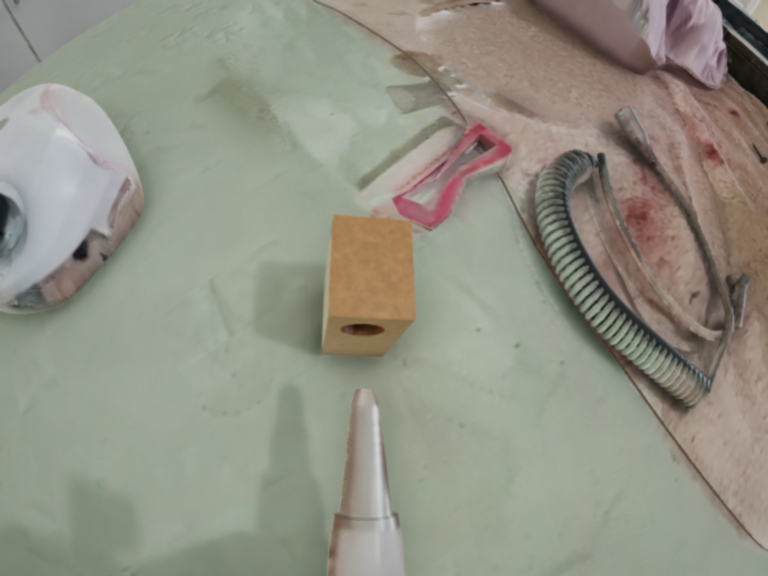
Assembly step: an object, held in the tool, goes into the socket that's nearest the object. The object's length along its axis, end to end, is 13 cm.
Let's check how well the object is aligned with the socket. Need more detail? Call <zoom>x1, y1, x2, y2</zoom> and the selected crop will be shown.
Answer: <zoom>200, 240, 470, 510</zoom>
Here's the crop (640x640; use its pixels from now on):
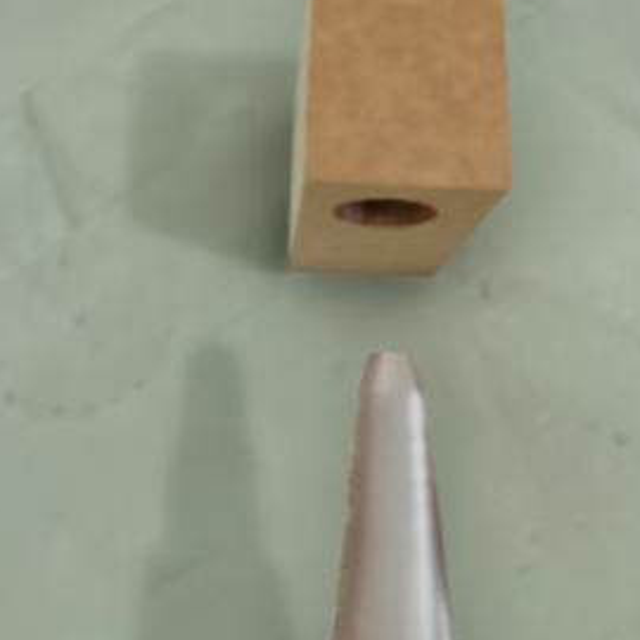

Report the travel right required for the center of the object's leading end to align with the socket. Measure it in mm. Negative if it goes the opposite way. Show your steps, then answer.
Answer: Leading end at (390, 354), socket at (384, 213)
Gap along the axis ≈ 18.2 mm
Pushed straight in, it lands at (390, 207)
Its miss has a component of 6.1 px right
Scale that way ≈ 8.04 px/mm
Offset = 6.1 / 8.04 = 0.8 mm
So: -0.8
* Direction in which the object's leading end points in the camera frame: [-0.01, -0.93, 0.37]
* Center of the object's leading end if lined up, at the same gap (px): (384, 357)
